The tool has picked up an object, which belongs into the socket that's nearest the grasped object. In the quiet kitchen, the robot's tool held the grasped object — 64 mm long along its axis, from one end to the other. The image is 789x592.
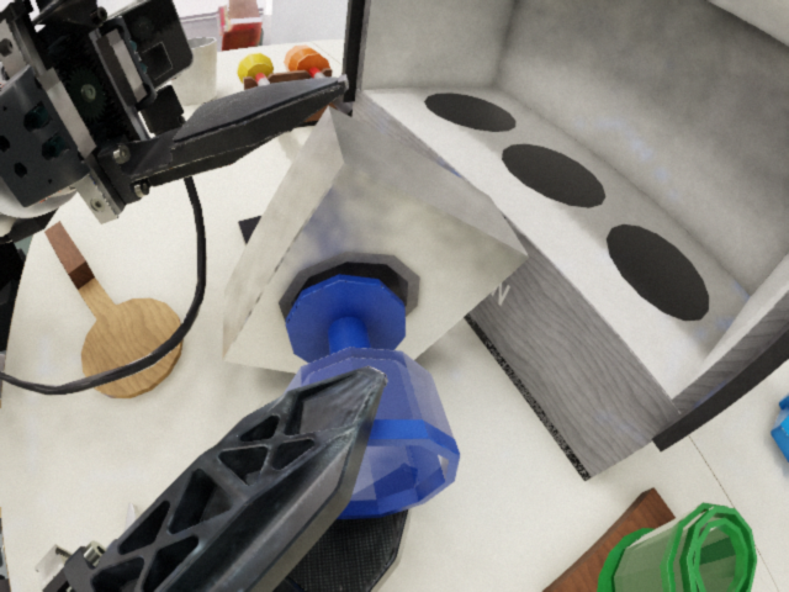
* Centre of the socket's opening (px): [351, 304]
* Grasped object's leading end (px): [346, 324]
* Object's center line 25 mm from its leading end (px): [354, 375]
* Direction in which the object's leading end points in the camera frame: [-0.19, -0.58, 0.79]
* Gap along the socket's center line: 7.8 mm
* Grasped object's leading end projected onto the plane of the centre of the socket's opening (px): [343, 307]
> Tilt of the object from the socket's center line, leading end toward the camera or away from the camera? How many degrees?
14 deg away
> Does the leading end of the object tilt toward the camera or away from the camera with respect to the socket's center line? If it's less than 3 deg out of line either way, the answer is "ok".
Away
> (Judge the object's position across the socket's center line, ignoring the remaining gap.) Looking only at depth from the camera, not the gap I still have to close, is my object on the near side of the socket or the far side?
It's on the far side.
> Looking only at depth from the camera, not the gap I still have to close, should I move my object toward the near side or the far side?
Toward the near side.
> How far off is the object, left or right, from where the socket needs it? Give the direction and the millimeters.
3.4 mm left
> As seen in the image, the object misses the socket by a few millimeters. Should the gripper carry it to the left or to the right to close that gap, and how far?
To the right, 3.4 mm
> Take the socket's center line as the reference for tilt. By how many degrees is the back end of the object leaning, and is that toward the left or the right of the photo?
2°, toward the left.
